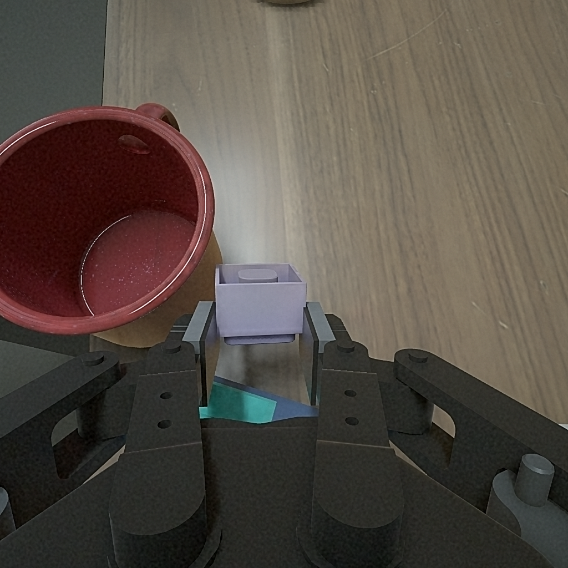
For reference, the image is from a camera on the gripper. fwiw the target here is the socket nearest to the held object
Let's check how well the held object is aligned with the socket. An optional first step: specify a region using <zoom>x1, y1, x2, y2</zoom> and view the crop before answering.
<zoom>30, 160, 330, 460</zoom>
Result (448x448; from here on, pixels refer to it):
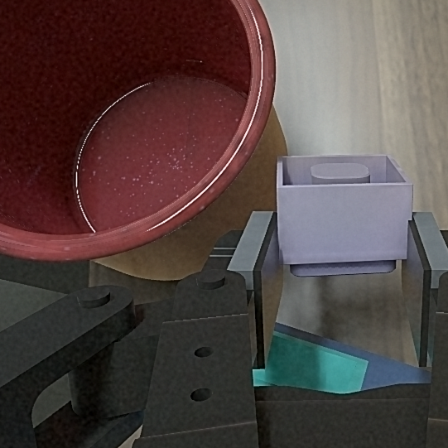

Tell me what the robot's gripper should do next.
Swing the held object's back end 15.3° right and 9.1° to the far side, pivoting on its leading end. Turn it 15.6° clockwise, as seen from its back end. Shift the held object 4.4 mm left and 6.0 mm to the near side. Then push it straight in.

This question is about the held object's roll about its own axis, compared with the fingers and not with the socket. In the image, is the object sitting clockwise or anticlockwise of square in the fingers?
anticlockwise

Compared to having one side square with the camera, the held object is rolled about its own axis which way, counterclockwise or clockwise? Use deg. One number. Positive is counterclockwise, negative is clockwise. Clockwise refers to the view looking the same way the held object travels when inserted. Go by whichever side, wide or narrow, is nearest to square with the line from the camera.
+5.3
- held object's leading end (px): [340, 255]
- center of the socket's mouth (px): [290, 366]
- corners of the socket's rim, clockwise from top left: [250, 327], [357, 361], [339, 415], [208, 372]
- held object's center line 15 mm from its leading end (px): [340, 201]
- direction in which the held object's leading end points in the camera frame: [-0.02, 0.96, 0.27]
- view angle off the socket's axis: 65.1°
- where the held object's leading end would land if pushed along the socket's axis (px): [308, 361]
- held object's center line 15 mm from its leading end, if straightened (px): [355, 201]
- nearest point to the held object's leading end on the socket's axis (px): [322, 255]
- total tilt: 17.7°
